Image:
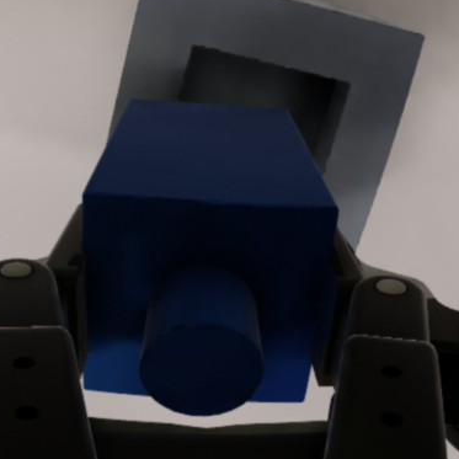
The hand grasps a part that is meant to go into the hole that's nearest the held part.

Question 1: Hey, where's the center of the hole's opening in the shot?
[251, 141]
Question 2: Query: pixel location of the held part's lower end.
[203, 178]
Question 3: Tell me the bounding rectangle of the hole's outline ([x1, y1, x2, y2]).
[154, 43, 350, 229]
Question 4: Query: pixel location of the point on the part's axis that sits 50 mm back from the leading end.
[202, 261]
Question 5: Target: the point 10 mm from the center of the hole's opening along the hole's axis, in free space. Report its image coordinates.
[254, 151]
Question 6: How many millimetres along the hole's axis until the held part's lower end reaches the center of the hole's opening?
20 mm
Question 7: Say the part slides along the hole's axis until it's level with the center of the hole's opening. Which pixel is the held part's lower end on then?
[203, 156]
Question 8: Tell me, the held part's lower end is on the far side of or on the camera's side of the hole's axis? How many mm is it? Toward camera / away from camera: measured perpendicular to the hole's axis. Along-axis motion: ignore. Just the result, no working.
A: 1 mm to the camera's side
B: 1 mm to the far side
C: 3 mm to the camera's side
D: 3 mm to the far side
D
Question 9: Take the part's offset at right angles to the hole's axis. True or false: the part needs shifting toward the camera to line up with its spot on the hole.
True
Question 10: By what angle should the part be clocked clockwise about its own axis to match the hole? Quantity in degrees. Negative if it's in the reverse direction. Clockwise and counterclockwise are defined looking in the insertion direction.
+10.0
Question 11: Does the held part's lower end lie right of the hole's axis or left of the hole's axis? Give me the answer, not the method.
Left
